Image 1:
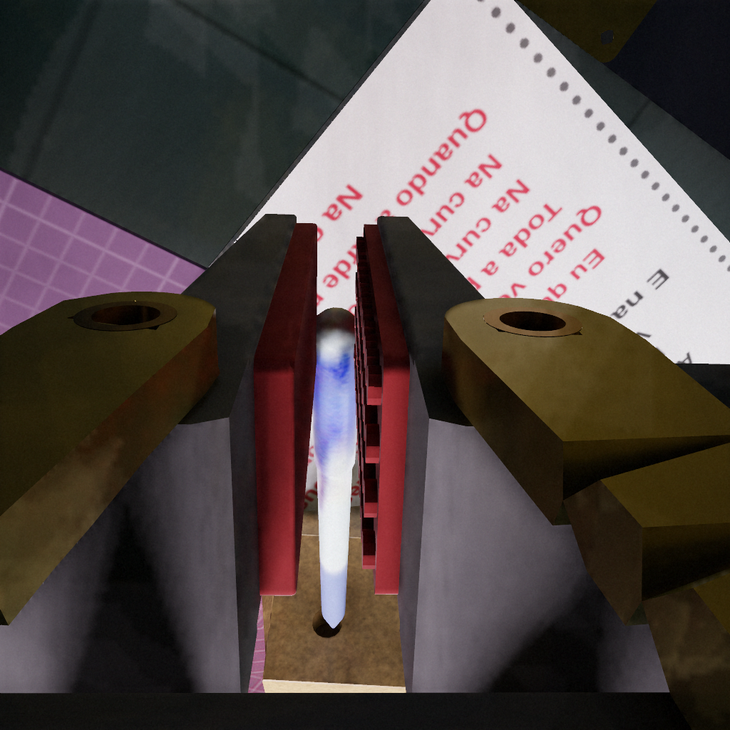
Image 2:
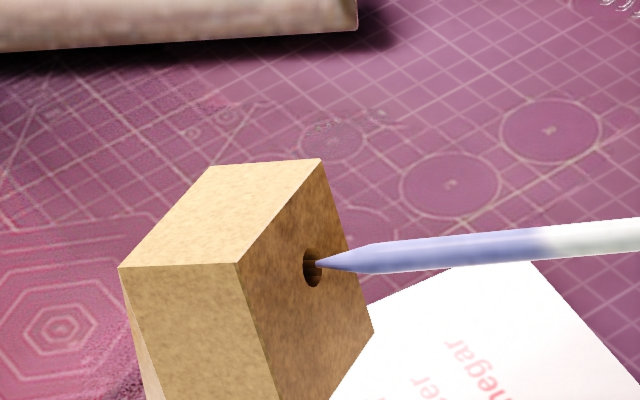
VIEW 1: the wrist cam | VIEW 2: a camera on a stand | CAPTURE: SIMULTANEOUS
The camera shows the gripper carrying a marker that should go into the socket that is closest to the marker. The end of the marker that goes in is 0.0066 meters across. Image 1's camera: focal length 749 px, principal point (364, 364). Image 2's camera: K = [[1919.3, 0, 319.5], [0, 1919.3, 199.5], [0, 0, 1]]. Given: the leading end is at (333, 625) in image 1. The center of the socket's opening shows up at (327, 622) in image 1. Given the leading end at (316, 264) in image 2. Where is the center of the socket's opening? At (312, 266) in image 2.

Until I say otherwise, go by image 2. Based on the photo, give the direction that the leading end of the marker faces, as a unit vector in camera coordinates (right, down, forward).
[-0.86, 0.10, 0.50]

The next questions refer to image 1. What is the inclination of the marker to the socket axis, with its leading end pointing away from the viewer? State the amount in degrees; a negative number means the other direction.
3.0

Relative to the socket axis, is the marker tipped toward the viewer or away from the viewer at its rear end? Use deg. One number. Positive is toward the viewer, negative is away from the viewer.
3.0

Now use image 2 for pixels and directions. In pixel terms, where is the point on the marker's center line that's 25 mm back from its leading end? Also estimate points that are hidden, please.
(414, 255)

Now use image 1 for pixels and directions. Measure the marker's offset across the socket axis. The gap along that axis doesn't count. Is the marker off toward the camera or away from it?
toward

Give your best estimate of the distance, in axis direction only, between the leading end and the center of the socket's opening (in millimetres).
3

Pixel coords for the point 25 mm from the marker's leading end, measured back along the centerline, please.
(333, 599)

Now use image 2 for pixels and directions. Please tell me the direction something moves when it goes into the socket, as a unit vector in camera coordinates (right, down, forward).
[-0.88, 0.05, 0.47]

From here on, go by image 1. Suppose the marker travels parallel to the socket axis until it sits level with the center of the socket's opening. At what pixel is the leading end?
(333, 628)

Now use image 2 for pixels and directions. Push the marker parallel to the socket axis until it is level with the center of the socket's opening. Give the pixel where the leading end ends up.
(306, 264)

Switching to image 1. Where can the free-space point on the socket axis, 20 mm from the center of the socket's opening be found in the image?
(326, 598)

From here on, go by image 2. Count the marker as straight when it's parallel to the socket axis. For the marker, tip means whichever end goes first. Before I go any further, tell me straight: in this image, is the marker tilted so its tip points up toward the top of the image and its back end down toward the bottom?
No

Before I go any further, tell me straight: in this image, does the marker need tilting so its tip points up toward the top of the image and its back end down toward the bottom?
Yes

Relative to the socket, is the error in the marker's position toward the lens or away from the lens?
Toward the lens

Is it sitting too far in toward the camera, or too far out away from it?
Too far in toward the camera

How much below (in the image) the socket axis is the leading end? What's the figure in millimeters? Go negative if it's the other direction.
0
